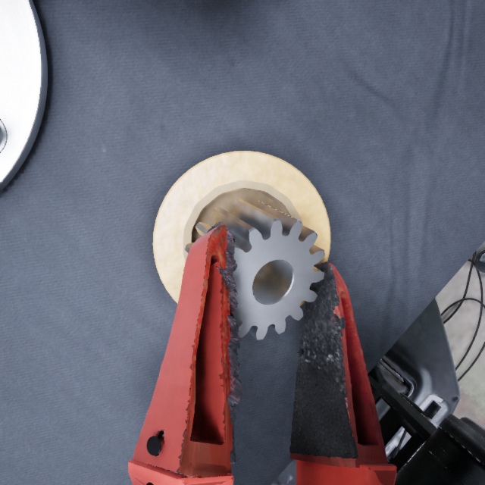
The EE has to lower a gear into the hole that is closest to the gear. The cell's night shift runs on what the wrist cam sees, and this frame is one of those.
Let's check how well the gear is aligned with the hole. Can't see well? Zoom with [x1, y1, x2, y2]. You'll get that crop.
[70, 100, 310, 340]
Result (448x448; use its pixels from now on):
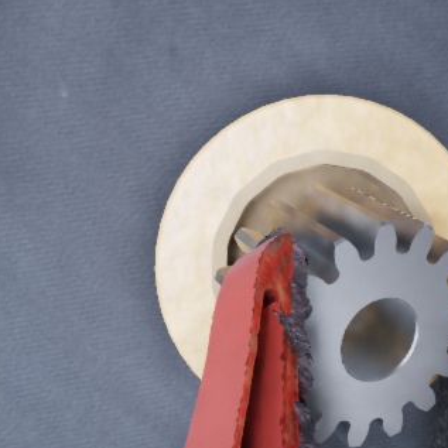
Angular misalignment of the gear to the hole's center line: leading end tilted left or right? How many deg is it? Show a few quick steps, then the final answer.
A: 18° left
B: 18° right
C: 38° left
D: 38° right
Leading end at [311, 287]
20 mm back along its center line: [364, 328]
If it were straight, that would be at [330, 306]
The difference has a component of 35.5 px right
At about 5.61 px/mm, that's 35.5 / 5.61 = 6.3 mm
Its back end leans asin(6.3 / 20) = 18° that way, so its leading end points left
Final answer: A
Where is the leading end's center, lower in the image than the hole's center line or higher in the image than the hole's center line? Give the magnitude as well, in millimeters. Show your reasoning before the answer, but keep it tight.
Leading end at [311, 287], hole at [328, 267]
Gap along the axis ≈ 11.7 mm
Pushed straight in, it lands at [302, 278]
Its miss has a component of 11.1 px toward the bottom of the picture
Scale that way ≈ 4.63 px/mm
Offset = 11.1 / 4.63 = 2.4 mm
Final answer: lower, 2.4 mm
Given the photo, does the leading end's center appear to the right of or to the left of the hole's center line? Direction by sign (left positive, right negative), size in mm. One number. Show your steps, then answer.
Leading end at [311, 287], hole at [328, 267]
Gap along the axis ≈ 11.7 mm
Pushed straight in, it lands at [302, 278]
Its miss has a component of 25.3 px left
Scale that way ≈ 4.61 px/mm
Offset = 25.3 / 4.61 = 5.5 mm
Final answer: 5.5
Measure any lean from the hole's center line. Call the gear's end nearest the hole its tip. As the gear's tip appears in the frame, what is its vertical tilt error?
Tip tilted up
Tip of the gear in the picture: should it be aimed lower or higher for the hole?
lower
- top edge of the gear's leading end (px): [323, 183]
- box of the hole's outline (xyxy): [226, 164, 426, 365]
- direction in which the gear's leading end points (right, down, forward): [-0.48, -0.33, 0.81]
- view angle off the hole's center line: 13°
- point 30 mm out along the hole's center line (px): [359, 290]
